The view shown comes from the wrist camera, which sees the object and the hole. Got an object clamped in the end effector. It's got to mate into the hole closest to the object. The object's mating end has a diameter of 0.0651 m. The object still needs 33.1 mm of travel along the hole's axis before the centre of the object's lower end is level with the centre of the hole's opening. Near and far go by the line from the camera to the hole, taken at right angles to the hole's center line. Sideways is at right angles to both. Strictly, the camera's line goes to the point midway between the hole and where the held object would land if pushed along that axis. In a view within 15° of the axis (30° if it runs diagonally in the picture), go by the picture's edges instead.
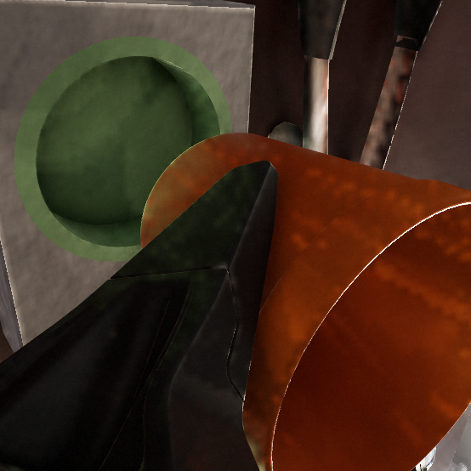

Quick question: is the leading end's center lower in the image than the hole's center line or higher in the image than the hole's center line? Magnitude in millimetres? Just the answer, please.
1.8 mm lower

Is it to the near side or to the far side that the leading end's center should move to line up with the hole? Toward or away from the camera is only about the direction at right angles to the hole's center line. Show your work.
Leading end at (226, 219), hole at (140, 158)
Gap along the axis ≈ 33.1 mm
Pushed straight in, it lands at (175, 186)
Its miss has a component of 44.3 px to the far side
Scale that way ≈ 2.26 px/mm
Offset = 44.3 / 2.26 = 19.6 mm
So: Near side

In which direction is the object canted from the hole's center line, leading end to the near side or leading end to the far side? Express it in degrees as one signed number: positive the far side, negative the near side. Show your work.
If it were straight, the object would be seen about 45° from end-on
It's seen about 38° from end-on
Its back end leans 45 - 38 = 7° to the near side, so its leading end points to the far side
So: 7

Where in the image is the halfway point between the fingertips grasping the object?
(323, 252)

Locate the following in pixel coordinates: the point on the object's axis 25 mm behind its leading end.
(265, 250)

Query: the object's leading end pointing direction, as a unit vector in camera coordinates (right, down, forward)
[-0.56, -0.37, 0.74]

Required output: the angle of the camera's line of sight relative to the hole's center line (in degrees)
33
